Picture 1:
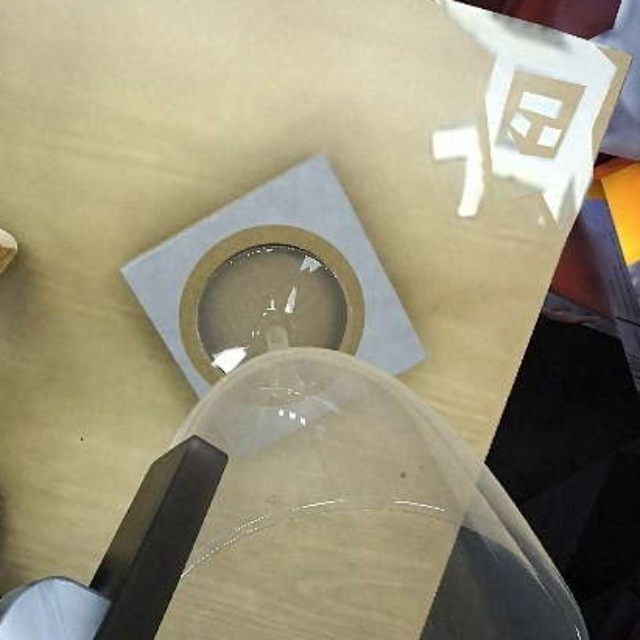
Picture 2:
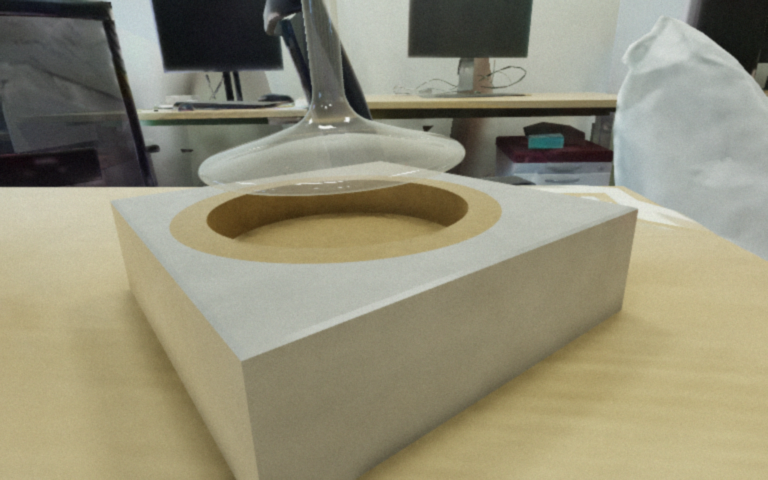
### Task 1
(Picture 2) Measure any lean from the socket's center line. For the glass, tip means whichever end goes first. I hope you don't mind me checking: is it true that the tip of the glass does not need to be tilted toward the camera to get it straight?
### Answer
No
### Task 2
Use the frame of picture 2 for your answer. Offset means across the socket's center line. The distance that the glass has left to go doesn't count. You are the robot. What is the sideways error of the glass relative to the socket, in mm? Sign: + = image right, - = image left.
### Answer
-0.9 mm
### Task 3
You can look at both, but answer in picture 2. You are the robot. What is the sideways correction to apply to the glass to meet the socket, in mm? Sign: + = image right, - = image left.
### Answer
+0.9 mm
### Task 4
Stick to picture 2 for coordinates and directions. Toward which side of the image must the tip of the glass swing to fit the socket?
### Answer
Left
